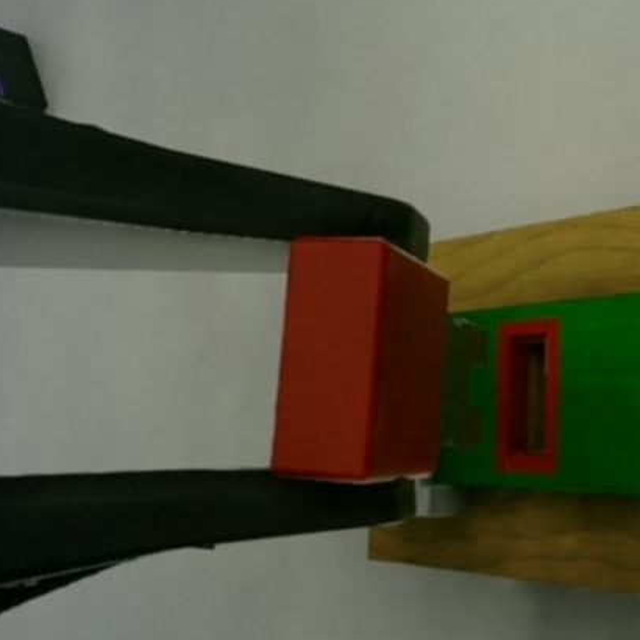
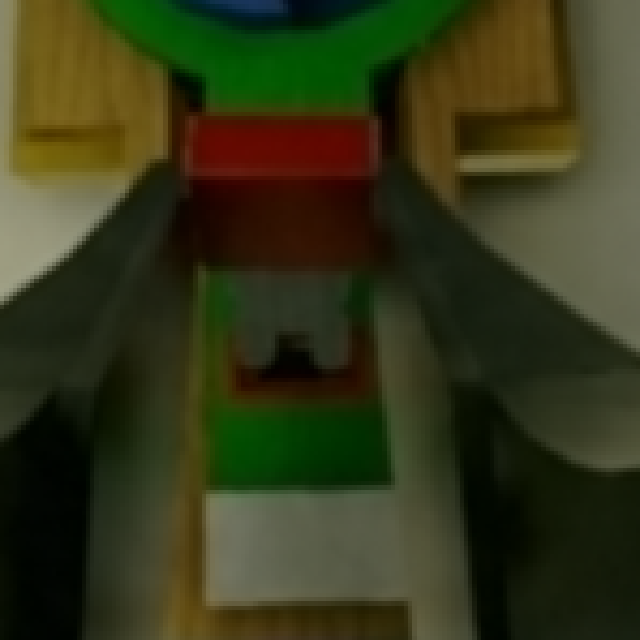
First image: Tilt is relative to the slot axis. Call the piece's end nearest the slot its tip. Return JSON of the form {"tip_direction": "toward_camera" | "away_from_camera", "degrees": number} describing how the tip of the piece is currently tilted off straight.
{"tip_direction": "away_from_camera", "degrees": 27}
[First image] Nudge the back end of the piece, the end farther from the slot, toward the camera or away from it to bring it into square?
Away from it
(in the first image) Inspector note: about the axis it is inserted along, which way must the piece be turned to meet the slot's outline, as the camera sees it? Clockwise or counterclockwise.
counterclockwise
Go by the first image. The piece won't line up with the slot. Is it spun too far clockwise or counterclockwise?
It's spun 3° too far clockwise.
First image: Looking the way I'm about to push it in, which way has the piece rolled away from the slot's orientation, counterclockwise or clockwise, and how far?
Clockwise, 3°.
